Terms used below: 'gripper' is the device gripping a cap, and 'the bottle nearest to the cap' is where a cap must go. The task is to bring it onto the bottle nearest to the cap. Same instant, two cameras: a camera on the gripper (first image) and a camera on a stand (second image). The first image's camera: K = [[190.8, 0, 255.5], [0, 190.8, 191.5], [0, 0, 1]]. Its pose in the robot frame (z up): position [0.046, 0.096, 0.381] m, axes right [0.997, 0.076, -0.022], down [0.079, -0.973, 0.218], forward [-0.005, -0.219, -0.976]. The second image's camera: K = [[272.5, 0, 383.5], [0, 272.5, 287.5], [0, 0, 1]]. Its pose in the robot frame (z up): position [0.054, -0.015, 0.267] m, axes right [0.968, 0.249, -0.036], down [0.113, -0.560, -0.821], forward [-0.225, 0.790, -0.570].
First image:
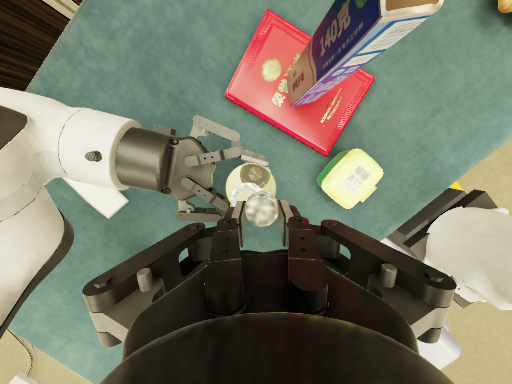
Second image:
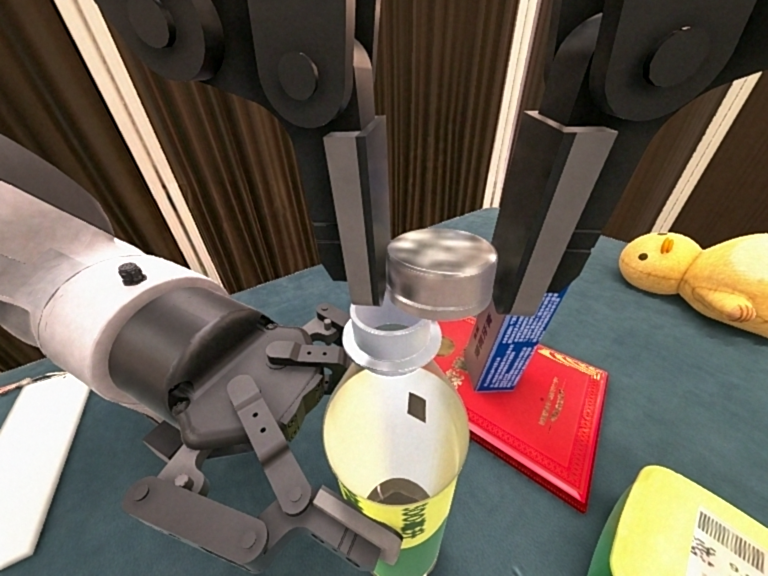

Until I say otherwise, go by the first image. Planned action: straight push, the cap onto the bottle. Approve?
Not yet. Shift the cap 13.4 mm to the left. Then push it straight on.
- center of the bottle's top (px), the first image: (246, 202)
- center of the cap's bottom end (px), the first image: (261, 206)
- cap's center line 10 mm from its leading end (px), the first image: (261, 210)
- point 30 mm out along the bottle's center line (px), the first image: (244, 212)
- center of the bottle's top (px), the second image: (390, 305)
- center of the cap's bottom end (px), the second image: (437, 288)
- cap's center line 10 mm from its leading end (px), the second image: (439, 255)
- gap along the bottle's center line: 8.7 mm
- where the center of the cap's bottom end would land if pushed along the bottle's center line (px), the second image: (434, 313)
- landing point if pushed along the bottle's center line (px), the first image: (261, 204)
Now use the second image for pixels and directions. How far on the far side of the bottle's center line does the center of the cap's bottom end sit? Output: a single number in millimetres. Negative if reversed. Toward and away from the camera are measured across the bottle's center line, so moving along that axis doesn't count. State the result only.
-2.7
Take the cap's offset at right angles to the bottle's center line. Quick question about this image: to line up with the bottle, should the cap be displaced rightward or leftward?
It should be displaced leftward.
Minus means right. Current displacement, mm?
-13.1 mm
